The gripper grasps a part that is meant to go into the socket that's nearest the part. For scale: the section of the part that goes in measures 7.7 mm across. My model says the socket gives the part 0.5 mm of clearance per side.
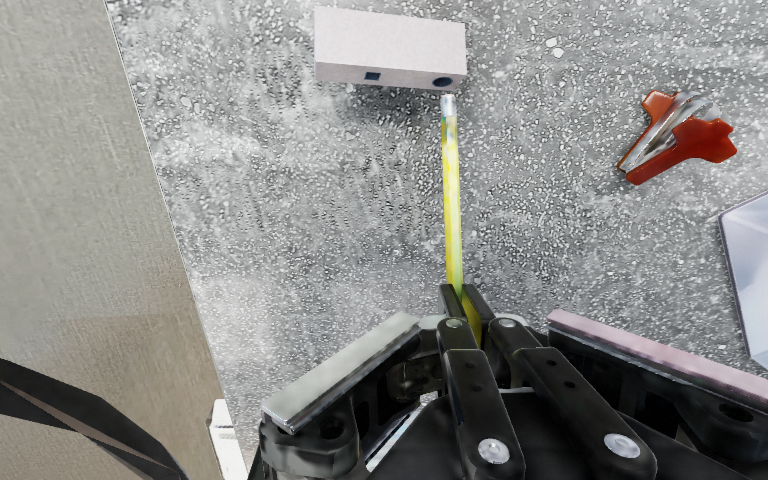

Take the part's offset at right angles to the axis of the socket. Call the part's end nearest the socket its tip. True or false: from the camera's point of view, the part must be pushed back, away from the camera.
False
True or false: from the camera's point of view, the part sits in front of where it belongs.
False
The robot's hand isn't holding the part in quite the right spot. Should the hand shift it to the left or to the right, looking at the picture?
It should shift it to the left.
